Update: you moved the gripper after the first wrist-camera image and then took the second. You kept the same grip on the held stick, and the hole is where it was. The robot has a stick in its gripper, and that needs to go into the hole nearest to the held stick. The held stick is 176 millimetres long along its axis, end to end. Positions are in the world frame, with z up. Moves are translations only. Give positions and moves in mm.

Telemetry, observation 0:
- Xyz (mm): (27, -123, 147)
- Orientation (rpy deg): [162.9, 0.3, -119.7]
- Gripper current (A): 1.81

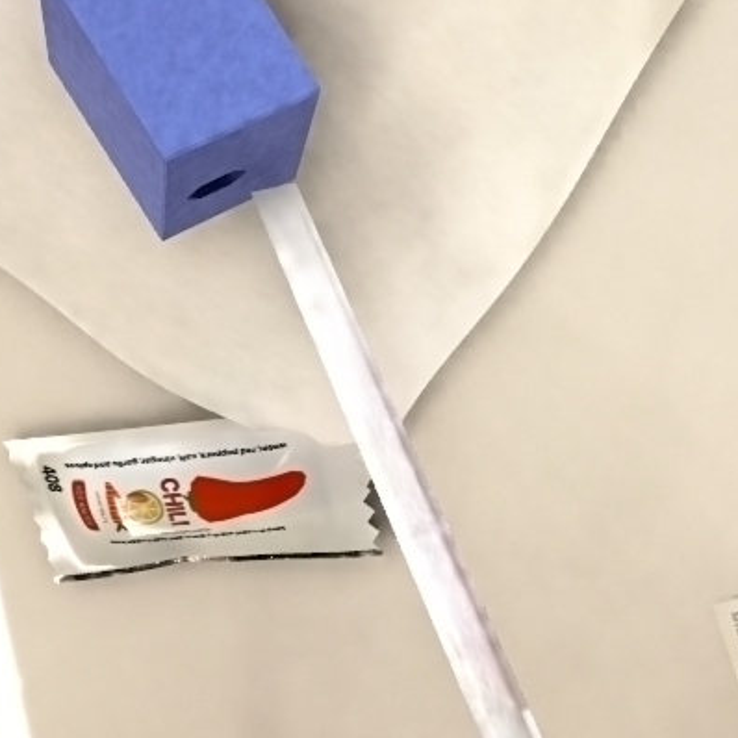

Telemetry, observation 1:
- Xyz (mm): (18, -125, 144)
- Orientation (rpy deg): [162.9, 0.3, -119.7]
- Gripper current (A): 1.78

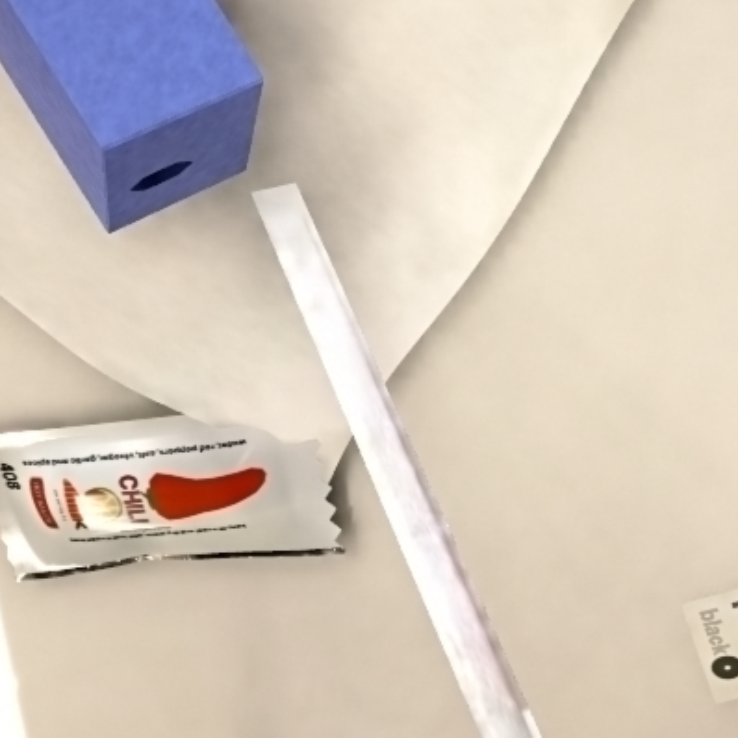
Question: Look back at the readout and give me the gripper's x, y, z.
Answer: (18, -125, 144)
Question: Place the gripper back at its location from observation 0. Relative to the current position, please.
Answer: (9, 2, 3)
